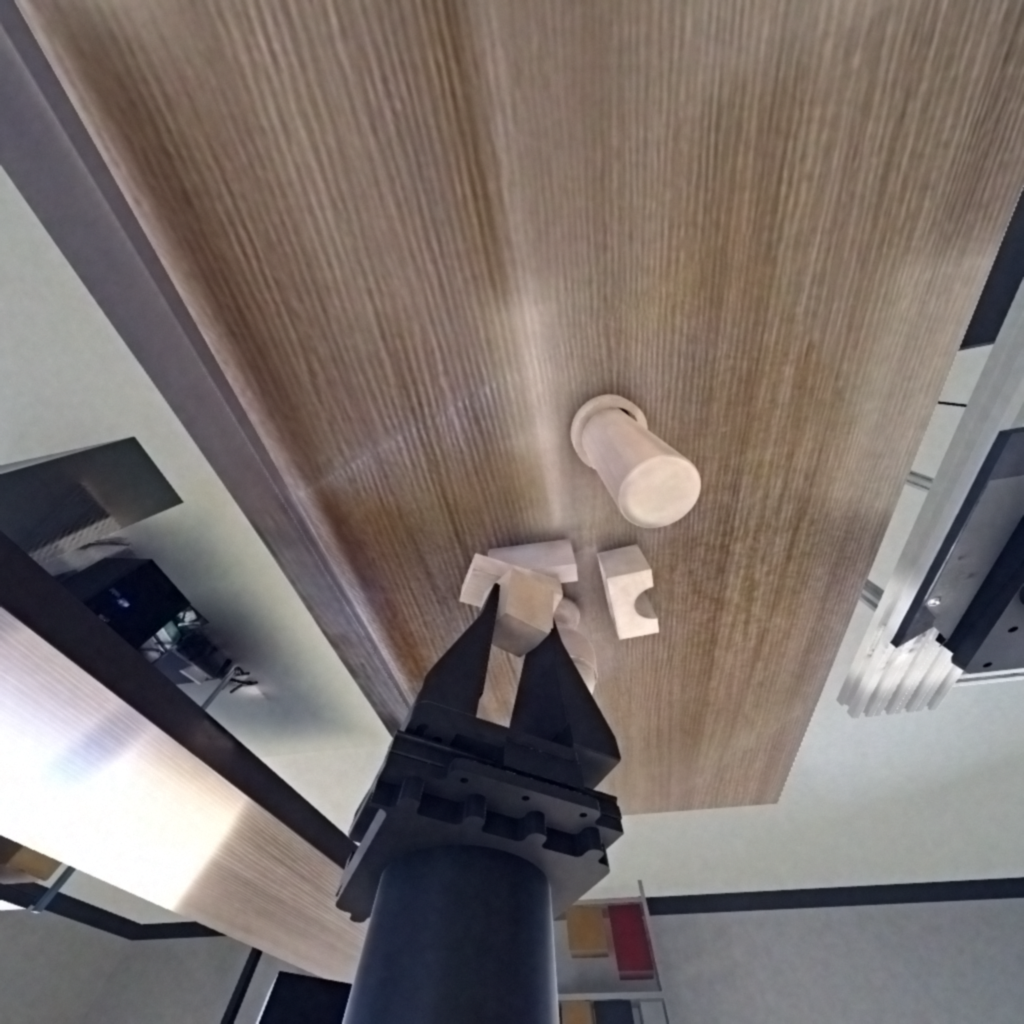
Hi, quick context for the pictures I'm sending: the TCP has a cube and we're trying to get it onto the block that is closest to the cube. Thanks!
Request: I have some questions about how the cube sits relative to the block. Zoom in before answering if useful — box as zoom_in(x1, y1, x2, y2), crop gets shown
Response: zoom_in(440, 490, 630, 680)
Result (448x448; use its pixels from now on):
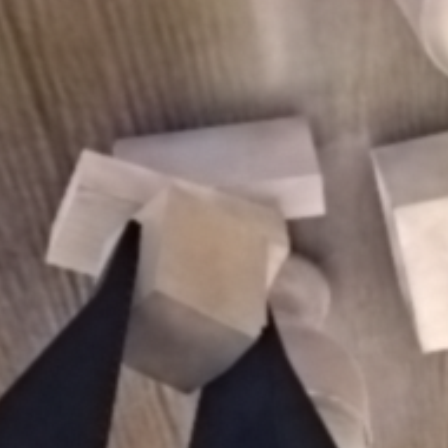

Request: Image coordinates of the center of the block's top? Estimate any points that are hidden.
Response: (169,256)

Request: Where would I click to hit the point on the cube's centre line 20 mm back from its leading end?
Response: (175,305)

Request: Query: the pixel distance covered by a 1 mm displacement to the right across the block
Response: 3.7

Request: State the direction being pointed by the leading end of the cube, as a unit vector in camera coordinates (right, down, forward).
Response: [0.13, -0.57, 0.81]

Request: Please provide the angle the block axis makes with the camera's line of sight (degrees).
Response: 43

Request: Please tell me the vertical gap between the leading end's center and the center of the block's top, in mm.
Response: 8.5

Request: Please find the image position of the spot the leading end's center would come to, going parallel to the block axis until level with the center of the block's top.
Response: (184,216)

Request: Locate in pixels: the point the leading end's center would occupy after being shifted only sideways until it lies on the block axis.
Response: (168,279)

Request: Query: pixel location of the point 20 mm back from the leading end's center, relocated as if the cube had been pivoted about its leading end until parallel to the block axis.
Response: (185,299)

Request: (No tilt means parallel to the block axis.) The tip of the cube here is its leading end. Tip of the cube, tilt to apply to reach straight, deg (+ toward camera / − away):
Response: -6°

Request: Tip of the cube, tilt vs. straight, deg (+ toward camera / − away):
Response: 6°

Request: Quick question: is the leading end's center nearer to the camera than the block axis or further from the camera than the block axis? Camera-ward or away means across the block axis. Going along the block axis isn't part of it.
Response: nearer

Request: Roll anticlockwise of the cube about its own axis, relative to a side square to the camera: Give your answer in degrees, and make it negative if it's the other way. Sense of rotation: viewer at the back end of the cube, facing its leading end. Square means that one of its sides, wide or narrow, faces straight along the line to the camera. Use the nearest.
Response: -28

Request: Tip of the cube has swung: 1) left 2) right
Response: 2

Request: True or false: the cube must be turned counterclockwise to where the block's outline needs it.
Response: True

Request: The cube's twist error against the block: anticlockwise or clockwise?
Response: The twist error is clockwise.
